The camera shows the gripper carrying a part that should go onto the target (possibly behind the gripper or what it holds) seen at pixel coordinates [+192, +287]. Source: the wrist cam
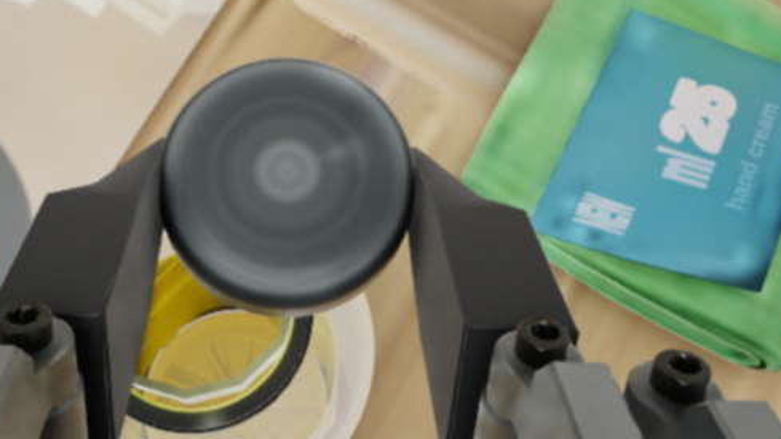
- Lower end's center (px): (286, 193)
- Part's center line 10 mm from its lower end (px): (287, 177)
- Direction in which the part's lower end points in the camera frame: [-0.05, 0.29, 0.96]
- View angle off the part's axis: 15.2°

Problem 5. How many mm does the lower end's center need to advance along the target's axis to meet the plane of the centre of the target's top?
Can't tell exactly from nearly end-on: about 0 to 15 mm. A look from the side would settle it.
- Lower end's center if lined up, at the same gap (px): (189, 280)
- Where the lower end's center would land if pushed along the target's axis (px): (285, 203)
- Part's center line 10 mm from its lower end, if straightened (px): (287, 173)

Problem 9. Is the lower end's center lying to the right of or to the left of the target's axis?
Right

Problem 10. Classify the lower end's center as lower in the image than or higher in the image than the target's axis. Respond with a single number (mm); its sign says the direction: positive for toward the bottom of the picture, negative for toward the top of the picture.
-15

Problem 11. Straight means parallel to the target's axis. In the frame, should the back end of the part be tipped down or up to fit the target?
up

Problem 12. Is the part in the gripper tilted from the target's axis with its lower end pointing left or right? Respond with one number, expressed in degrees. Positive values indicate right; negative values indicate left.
0.5
